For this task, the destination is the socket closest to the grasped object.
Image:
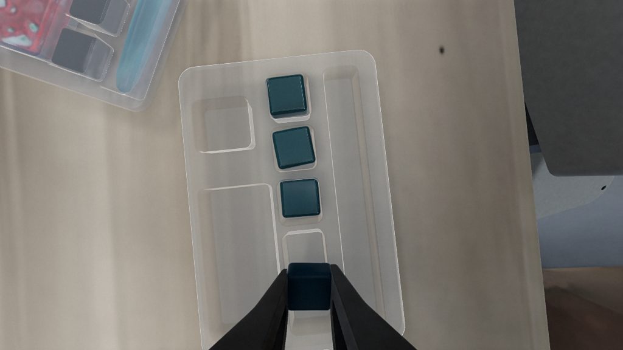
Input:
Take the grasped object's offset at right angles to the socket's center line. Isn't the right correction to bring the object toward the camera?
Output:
Yes

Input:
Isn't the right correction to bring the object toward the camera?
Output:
Yes

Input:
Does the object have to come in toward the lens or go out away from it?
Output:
in

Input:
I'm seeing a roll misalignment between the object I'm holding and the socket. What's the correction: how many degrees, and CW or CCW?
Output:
6.8° CCW

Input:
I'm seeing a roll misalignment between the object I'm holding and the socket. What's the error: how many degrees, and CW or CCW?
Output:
6.8° CW

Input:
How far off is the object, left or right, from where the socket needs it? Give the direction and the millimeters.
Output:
3 mm right

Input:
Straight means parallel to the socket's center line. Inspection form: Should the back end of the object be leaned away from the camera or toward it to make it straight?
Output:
The back end should be leaned 17.8° toward the camera.

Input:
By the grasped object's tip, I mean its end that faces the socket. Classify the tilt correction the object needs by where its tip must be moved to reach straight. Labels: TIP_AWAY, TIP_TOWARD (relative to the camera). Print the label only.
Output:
TIP_AWAY

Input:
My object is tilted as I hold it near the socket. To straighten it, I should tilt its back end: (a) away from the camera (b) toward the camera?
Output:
b
